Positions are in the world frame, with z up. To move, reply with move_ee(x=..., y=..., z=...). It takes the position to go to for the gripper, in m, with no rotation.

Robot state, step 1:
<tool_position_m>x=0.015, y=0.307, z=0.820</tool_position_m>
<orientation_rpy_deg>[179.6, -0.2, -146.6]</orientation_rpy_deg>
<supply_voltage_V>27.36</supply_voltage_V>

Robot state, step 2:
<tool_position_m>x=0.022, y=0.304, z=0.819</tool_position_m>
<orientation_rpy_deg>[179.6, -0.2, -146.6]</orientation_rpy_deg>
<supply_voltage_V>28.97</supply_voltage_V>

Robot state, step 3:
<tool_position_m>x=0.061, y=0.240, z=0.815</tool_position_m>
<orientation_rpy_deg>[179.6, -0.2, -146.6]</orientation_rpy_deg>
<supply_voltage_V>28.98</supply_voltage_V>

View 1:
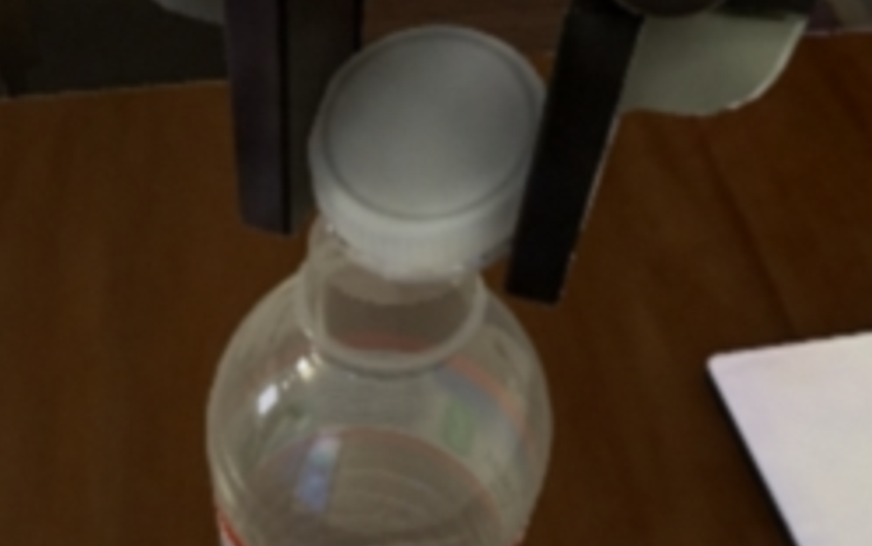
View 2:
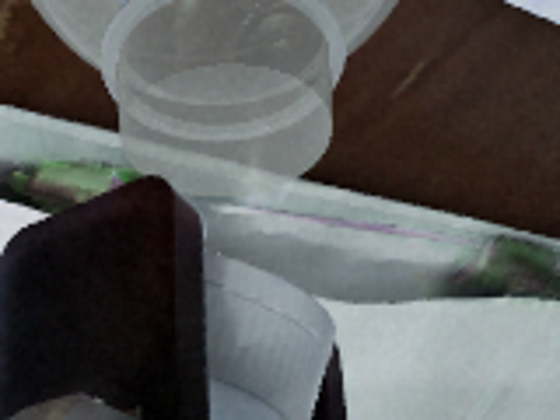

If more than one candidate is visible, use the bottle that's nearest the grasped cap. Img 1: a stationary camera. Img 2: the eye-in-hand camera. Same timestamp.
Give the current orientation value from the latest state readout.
[179.6, -0.2, -146.6]
